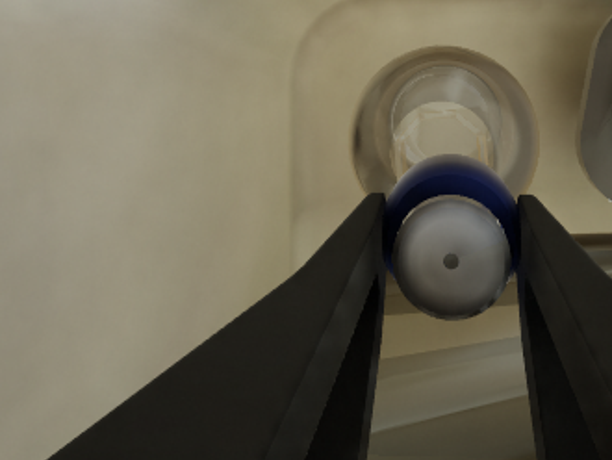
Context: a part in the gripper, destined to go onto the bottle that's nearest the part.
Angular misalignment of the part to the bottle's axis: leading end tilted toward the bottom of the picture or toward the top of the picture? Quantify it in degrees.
0 degrees

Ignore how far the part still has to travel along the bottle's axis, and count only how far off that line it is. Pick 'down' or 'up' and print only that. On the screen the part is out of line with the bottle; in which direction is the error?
down

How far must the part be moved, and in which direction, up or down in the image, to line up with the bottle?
11.6 mm up

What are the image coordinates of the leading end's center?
[450, 218]

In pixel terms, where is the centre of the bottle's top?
[441, 158]

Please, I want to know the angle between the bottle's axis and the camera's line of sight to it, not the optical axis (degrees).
6

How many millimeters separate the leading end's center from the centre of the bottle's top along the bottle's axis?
Can't tell exactly from nearly end-on: roughly 0 to 11 mm. A side view would settle it.

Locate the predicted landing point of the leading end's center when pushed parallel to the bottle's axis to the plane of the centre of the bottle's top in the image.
[450, 214]
